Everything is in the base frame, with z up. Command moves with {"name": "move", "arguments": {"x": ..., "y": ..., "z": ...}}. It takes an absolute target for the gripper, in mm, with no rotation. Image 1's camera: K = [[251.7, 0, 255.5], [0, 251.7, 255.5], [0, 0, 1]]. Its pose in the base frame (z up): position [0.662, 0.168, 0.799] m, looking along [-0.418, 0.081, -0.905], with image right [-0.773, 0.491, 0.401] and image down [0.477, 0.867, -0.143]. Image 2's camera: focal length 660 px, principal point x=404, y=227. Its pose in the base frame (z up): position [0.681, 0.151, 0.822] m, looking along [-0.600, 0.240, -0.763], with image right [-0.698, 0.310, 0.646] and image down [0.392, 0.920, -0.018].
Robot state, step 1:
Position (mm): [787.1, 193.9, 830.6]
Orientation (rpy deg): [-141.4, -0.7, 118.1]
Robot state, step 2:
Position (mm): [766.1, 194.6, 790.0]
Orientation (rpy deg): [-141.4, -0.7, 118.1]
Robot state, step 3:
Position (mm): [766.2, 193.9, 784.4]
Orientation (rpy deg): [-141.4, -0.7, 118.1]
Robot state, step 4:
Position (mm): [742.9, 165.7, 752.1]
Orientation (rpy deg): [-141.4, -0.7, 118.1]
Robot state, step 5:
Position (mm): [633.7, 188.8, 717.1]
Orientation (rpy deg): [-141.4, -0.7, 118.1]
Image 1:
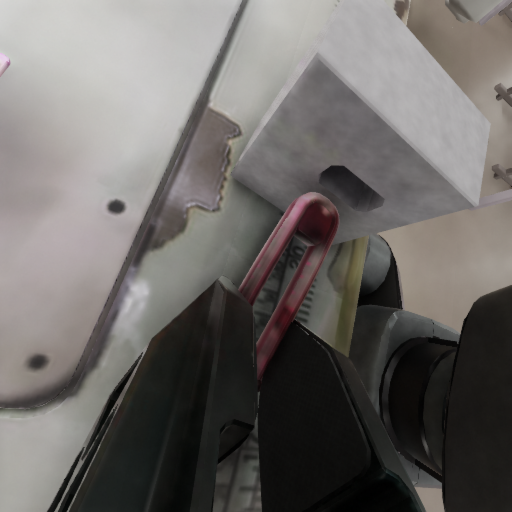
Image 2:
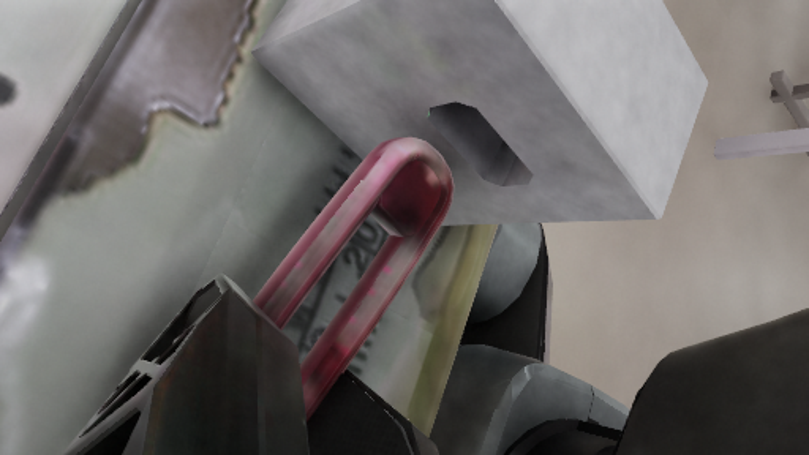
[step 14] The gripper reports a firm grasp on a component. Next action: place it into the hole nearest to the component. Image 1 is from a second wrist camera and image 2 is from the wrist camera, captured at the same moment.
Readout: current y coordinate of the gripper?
188.8 mm

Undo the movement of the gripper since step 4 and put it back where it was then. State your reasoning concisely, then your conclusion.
Now at [633.7, 188.8, 717.1]
Move by [109.2, -23.1, 35.0]
x: 633.7 + 109.2 = 742.9
y: 188.8 - 23.1 = 165.7
z: 717.1 + 35.0 = 752.1
=> {"name": "move", "arguments": {"x": 742.9, "y": 165.7, "z": 752.1}}

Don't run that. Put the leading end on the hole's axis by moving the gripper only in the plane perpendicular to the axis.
{"name": "move", "arguments": {"x": 631.6, "y": 192.2, "z": 724.1}}
